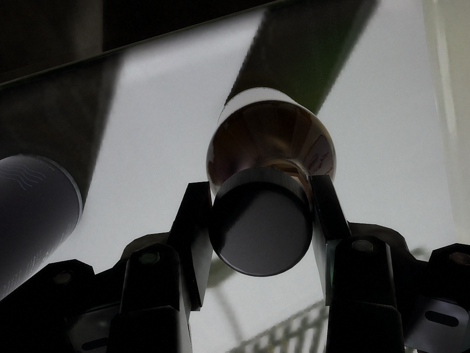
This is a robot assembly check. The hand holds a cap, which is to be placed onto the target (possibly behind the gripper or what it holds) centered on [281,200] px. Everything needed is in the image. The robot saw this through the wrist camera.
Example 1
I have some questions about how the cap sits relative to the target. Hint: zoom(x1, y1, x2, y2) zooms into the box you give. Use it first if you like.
zoom(170, 100, 370, 300)
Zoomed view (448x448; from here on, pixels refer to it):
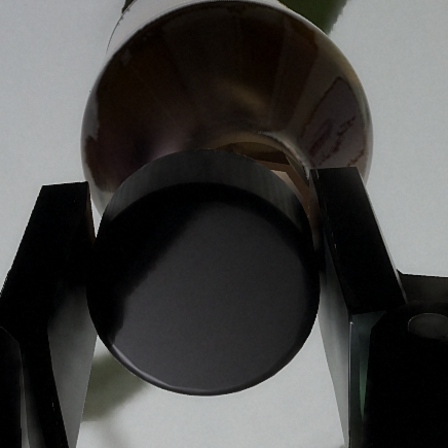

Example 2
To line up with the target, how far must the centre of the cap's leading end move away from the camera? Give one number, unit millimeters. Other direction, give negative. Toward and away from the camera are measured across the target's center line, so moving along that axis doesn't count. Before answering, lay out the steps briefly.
Leading end at (204, 251), target at (250, 224)
Gap along the axis ≈ 32.9 mm
Pushed straight on, it lands at (195, 187)
Its miss has a component of 48.3 px closer to the camera
Scale that way ≈ 5.36 px/mm
Offset = 48.3 / 5.36 = 9.0 mm
Answer: 9.0

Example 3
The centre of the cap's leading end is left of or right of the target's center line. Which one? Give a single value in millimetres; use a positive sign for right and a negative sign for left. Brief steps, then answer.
Leading end at (204, 251), target at (250, 224)
Gap along the axis ≈ 32.9 mm
Pushed straight on, it lands at (195, 187)
Its miss has a component of 45.9 px left
Scale that way ≈ 5.62 px/mm
Offset = 45.9 / 5.62 = 8.2 mm
Answer: -8.2

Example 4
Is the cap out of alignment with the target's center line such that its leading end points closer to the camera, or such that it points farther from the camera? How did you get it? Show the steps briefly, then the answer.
If it were straight, the cap would be seen about 20° from end-on
It's seen about 23° from end-on
Its tail end leans 23 - 20 = 3° farther from the camera, so its leading end points closer to the camera
Answer: closer

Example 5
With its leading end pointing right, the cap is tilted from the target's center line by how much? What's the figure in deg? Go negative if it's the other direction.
4

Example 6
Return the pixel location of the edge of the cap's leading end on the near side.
(179, 150)

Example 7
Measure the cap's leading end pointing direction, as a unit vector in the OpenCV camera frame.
[0.08, -0.31, 0.95]

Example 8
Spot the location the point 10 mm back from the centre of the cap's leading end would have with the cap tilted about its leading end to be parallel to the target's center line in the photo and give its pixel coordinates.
(207, 277)
